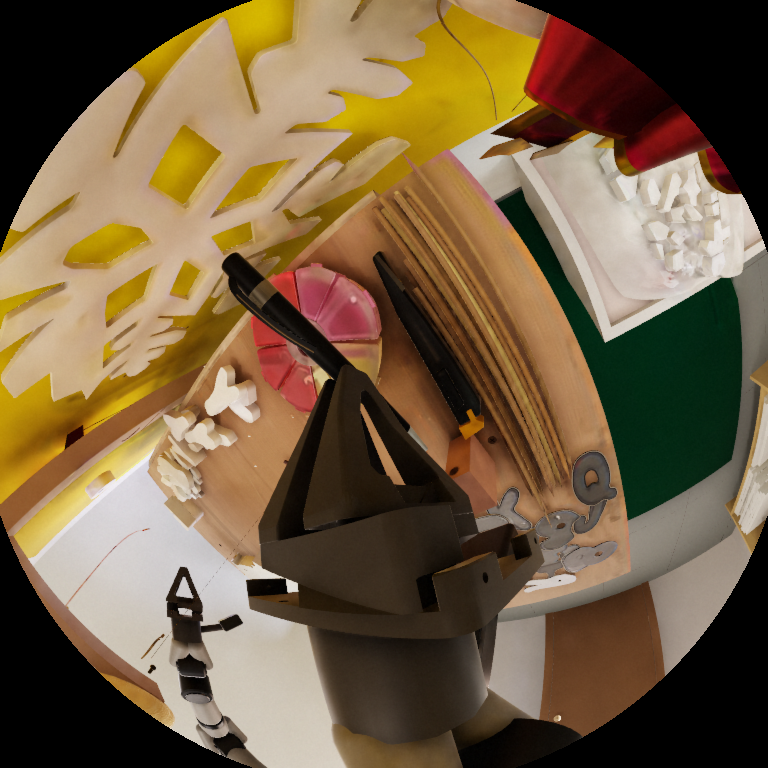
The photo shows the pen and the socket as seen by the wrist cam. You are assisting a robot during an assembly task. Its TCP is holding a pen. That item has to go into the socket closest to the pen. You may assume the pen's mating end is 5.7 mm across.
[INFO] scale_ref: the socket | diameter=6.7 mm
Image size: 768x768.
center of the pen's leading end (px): [426, 450]
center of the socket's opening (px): [453, 471]
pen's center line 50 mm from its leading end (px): [366, 394]
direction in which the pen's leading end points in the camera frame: [0.67, 0.66, 0.33]
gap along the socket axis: 24.5 mm
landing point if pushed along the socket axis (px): [450, 477]

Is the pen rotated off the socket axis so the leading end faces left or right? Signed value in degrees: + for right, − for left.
5

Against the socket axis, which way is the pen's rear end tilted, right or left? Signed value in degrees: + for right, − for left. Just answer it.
-5

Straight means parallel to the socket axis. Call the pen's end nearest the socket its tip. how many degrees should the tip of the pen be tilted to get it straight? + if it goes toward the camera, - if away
+11°

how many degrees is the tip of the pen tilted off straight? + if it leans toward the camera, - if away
-11°
